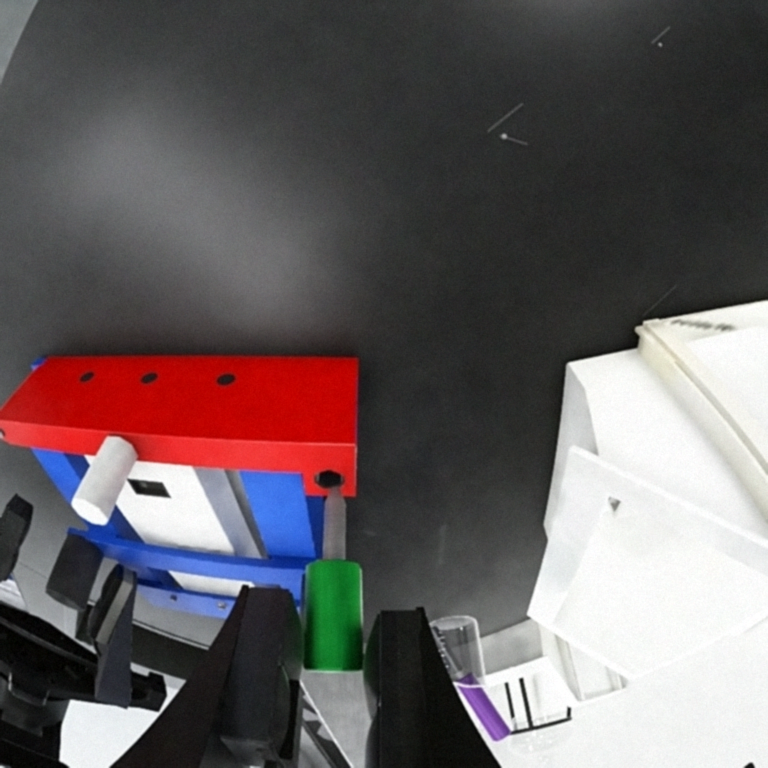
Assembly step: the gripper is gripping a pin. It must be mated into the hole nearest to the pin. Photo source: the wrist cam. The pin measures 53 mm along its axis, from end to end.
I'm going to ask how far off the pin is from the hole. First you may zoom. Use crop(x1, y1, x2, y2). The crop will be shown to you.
crop(240, 440, 410, 610)
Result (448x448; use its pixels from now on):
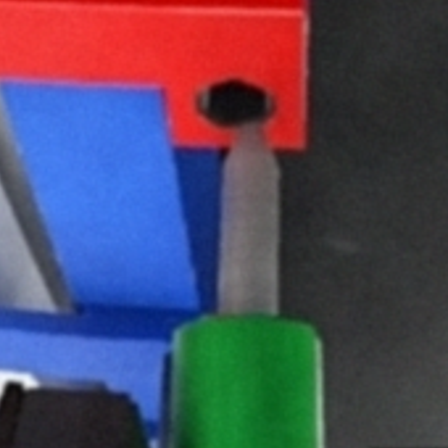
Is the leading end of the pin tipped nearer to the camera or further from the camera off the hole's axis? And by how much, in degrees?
9° nearer
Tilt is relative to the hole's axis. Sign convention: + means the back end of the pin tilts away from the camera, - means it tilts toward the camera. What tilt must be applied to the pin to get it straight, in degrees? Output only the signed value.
-9
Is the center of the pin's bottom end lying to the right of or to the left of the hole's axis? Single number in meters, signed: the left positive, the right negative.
-0.002
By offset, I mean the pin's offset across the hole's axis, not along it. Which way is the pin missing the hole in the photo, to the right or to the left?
It's missing it to the right.
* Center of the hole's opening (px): (235, 107)
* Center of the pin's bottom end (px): (251, 128)
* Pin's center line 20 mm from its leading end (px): (248, 295)
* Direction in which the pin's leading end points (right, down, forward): [-0.04, -0.72, 0.69]
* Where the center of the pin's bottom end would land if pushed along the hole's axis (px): (253, 107)
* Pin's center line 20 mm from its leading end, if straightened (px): (243, 283)
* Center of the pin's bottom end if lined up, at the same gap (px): (233, 128)
